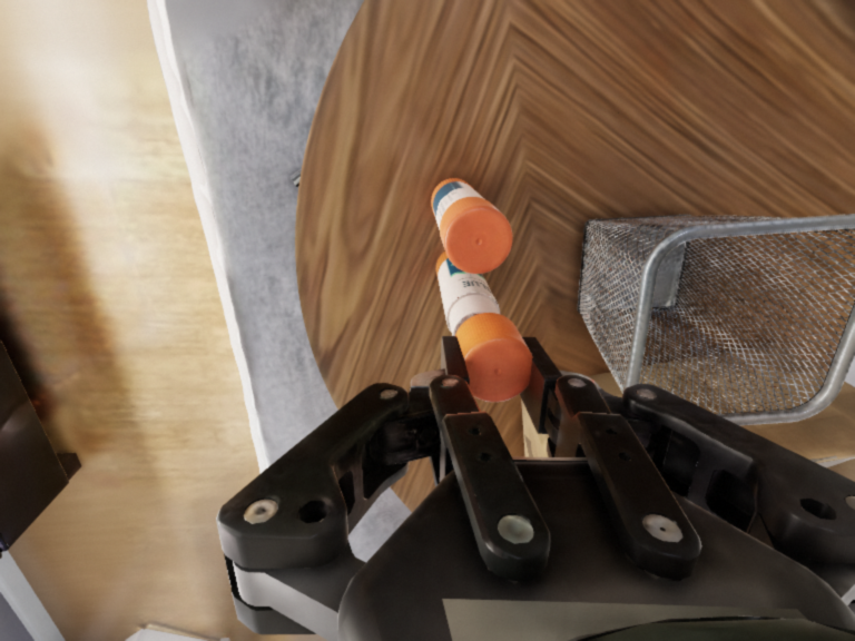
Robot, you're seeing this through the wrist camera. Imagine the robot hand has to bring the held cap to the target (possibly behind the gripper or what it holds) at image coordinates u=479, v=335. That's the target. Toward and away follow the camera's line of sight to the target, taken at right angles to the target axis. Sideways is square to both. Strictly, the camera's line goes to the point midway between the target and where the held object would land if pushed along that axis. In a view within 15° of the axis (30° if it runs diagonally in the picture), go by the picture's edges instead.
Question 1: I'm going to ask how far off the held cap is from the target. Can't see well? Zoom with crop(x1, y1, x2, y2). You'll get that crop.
crop(430, 260, 550, 380)
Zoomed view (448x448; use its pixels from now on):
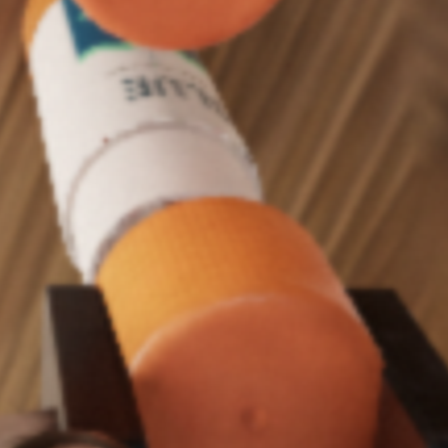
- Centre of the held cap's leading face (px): (211, 311)
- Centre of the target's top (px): (185, 283)
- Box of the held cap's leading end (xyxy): [88, 195, 334, 421]
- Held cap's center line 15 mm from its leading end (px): (236, 374)
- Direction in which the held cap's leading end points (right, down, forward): [-0.03, -0.37, 0.93]
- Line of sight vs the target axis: 29 degrees
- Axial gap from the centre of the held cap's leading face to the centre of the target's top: 12.6 mm
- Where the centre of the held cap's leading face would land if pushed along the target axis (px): (193, 261)

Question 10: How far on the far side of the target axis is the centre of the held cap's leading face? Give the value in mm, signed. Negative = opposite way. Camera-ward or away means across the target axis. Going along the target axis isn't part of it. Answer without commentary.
-2.4

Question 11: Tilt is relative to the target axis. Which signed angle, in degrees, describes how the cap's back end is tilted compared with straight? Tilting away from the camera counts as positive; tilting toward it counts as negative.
-3°
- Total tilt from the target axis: 3 degrees
